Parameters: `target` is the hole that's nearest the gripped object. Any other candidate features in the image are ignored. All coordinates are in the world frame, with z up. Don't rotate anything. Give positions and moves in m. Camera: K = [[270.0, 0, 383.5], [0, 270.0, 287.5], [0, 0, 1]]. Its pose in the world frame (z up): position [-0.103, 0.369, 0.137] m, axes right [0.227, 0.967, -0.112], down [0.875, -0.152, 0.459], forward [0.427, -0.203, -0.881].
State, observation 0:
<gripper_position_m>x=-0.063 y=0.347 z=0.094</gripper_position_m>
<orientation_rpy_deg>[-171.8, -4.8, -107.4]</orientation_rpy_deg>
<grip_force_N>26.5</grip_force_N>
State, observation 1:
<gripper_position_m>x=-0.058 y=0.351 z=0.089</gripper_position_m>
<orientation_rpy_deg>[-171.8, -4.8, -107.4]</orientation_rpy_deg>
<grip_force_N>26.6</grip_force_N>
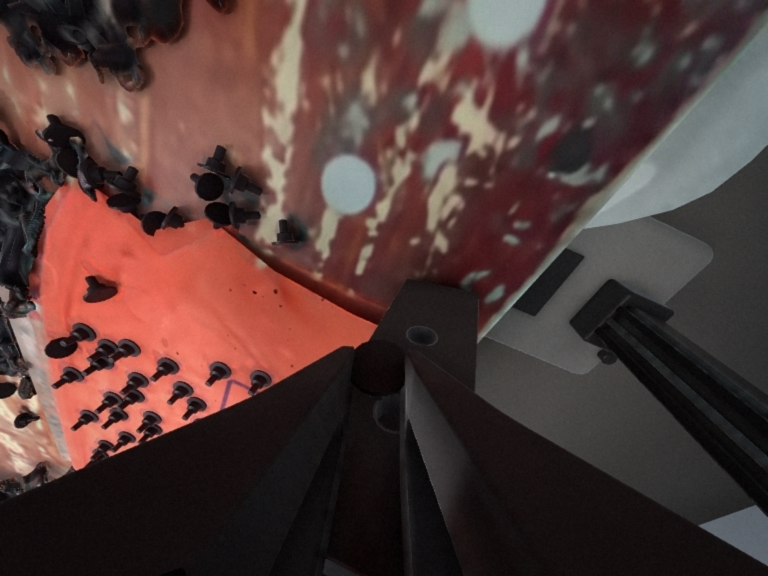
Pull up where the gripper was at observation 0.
x=-0.063 y=0.347 z=0.094
